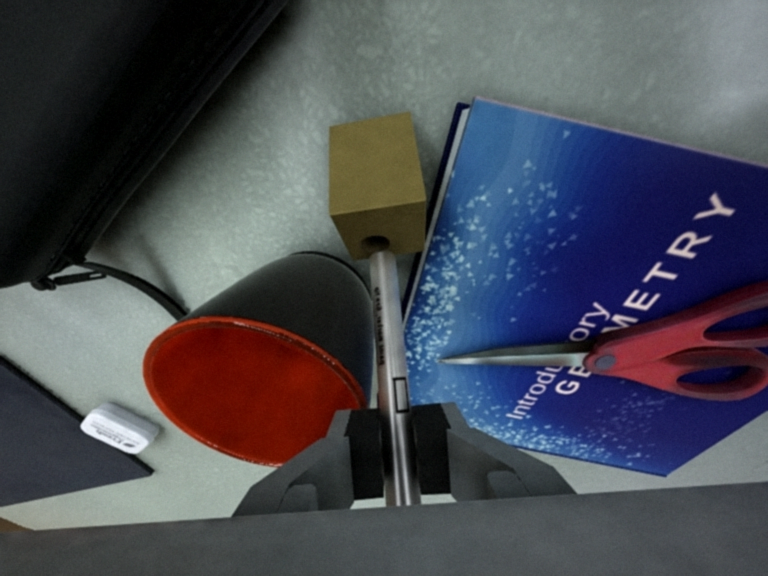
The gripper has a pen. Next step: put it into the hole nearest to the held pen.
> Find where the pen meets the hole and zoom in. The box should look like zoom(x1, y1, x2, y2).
zoom(340, 220, 460, 340)
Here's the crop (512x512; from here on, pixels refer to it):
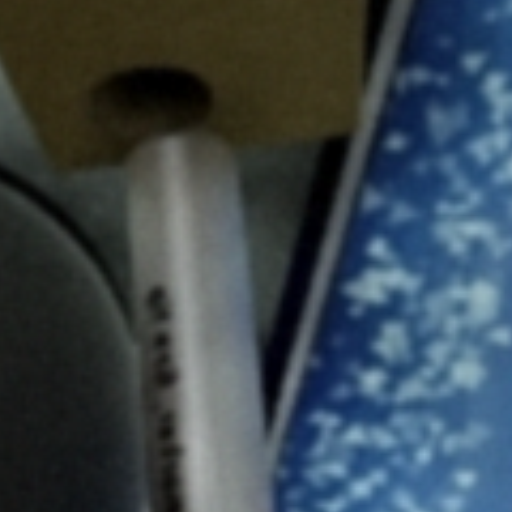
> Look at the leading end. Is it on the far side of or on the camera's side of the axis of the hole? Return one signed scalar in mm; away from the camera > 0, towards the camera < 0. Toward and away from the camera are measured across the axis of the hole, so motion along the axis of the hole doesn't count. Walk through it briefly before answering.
Leading end at (180, 153), hole at (149, 104)
Gap along the axis ≈ 2.5 mm
Pushed straight in, it lands at (178, 132)
Its miss has a component of 30.0 px away from the camera
Scale that way ≈ 5.51 px/mm
Offset = 30.0 / 5.51 = 5.4 mm
So: +5.4
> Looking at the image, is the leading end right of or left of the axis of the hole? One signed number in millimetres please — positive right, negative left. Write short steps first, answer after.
Leading end at (180, 153), hole at (149, 104)
Gap along the axis ≈ 2.5 mm
Pushed straight in, it lands at (178, 132)
Its miss has a component of 26.4 px right
Scale that way ≈ 10.3 px/mm
Offset = 26.4 / 10.3 = 2.6 mm
So: +2.6
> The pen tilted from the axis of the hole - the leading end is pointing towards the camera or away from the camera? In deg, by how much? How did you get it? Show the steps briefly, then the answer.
If it were straight, the pen would be seen about 60° from end-on
It's seen about 60° from end-on
Its rear end leans 60 - 60 = 0°
So: 0°
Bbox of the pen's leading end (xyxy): [125, 124, 234, 180]
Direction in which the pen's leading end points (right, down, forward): [-0.08, -0.92, 0.39]
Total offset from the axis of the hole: 6.0 mm
